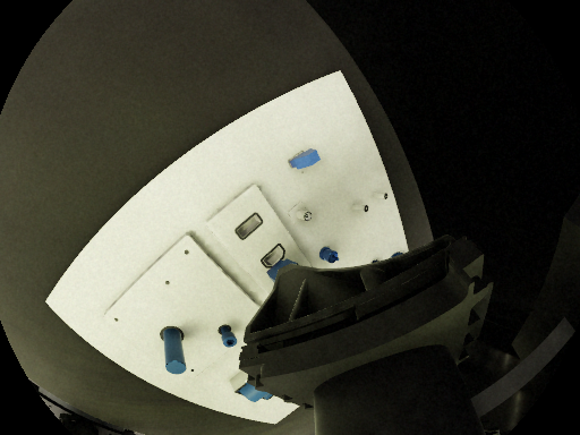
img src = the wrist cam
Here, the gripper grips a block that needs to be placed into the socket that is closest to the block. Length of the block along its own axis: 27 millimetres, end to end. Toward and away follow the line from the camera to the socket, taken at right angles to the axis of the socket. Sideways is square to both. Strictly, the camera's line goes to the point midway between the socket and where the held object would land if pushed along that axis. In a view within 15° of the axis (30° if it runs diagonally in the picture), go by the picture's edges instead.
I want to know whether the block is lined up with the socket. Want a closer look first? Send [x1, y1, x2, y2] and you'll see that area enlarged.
[220, 200, 340, 320]
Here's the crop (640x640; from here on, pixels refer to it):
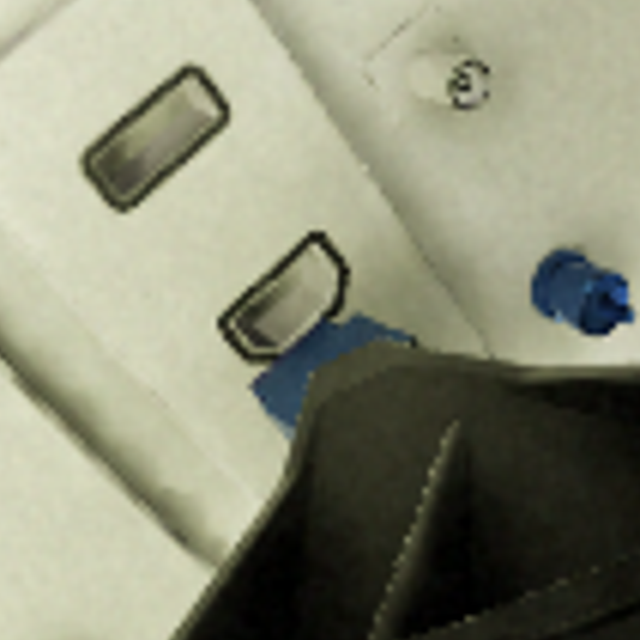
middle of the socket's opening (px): (290, 305)
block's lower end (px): (297, 368)
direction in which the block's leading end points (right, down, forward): [-0.53, -0.05, 0.85]
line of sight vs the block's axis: 32°
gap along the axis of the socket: 6.7 mm
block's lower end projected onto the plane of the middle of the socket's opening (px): (279, 353)
